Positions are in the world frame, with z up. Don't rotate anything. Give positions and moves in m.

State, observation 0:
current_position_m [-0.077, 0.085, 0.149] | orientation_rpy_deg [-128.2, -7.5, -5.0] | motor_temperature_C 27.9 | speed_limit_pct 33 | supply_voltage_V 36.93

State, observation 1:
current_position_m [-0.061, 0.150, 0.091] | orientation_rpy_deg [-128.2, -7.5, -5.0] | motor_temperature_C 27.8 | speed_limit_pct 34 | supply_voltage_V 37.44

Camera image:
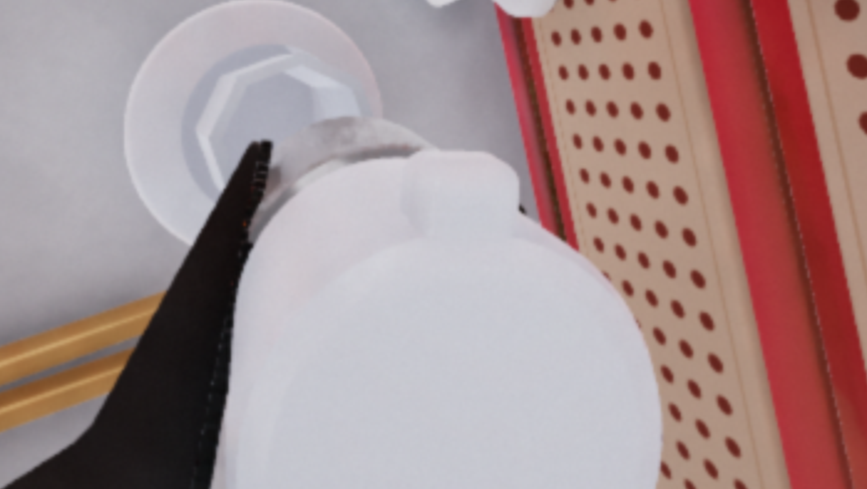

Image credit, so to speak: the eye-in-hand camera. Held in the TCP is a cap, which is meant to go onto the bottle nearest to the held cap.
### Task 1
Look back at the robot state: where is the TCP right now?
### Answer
[-0.061, 0.150, 0.091]
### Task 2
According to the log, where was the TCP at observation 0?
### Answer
[-0.077, 0.085, 0.149]
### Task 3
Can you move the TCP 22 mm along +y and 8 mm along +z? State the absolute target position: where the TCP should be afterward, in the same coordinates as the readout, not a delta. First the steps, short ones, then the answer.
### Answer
Now at [-0.061, 0.150, 0.091]
Move by [0.000, 0.022, 0.008]
x: -0.061 + 0.000 = -0.061
y: 0.150 + 0.022 = 0.172
z: 0.091 + 0.008 = 0.099
=> [-0.061, 0.172, 0.099]
